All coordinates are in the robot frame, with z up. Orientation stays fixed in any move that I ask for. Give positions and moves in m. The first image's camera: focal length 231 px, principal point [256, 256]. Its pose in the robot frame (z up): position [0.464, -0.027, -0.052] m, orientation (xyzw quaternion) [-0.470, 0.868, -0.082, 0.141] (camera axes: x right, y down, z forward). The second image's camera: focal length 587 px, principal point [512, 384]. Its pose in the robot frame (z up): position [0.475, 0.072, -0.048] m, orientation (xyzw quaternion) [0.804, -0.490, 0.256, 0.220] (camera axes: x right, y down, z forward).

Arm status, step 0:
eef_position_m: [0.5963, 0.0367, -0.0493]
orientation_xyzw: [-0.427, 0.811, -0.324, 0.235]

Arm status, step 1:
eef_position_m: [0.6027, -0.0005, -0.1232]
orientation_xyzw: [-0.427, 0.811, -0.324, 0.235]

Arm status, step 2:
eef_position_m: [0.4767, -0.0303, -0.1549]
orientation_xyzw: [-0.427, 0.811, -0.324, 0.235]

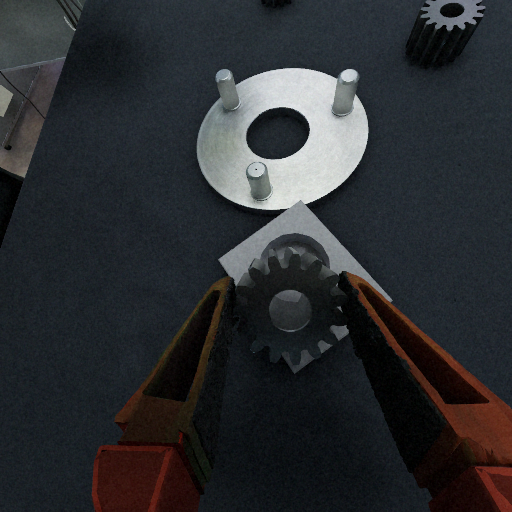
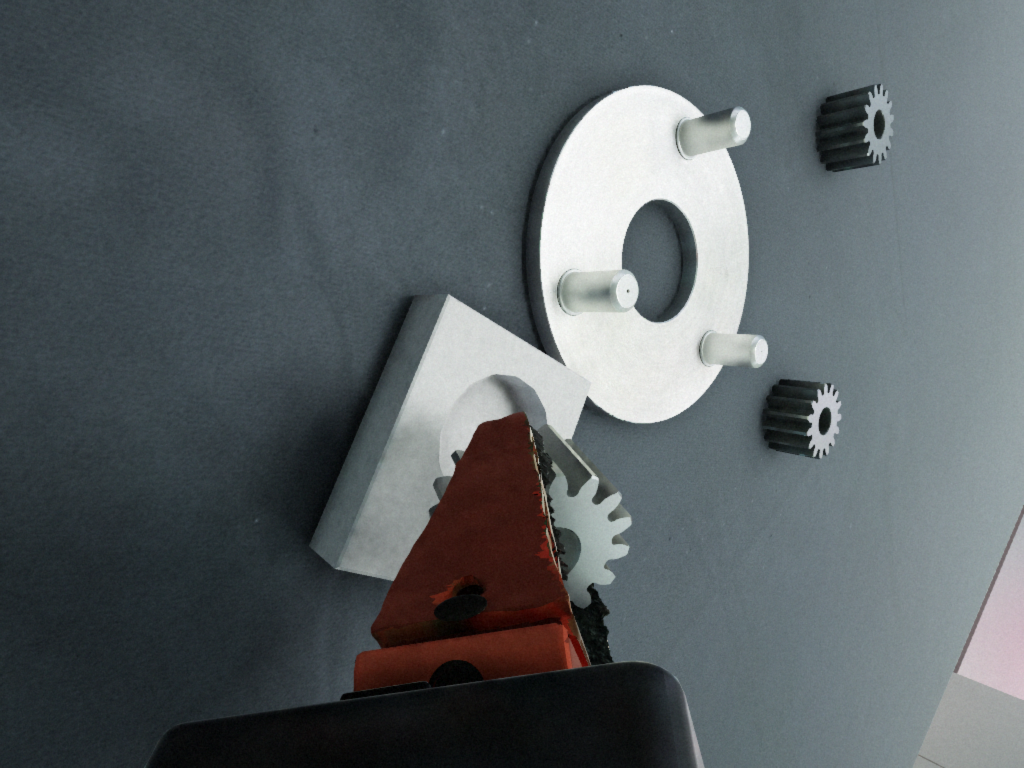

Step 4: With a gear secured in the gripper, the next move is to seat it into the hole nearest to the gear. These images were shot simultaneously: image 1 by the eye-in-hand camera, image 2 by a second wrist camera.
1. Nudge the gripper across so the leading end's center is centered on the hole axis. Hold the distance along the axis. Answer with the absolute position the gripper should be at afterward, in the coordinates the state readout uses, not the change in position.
[0.4909, -0.0443, -0.1549]
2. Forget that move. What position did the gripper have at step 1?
[0.6027, -0.0005, -0.1232]
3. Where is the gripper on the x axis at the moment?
0.4767 m
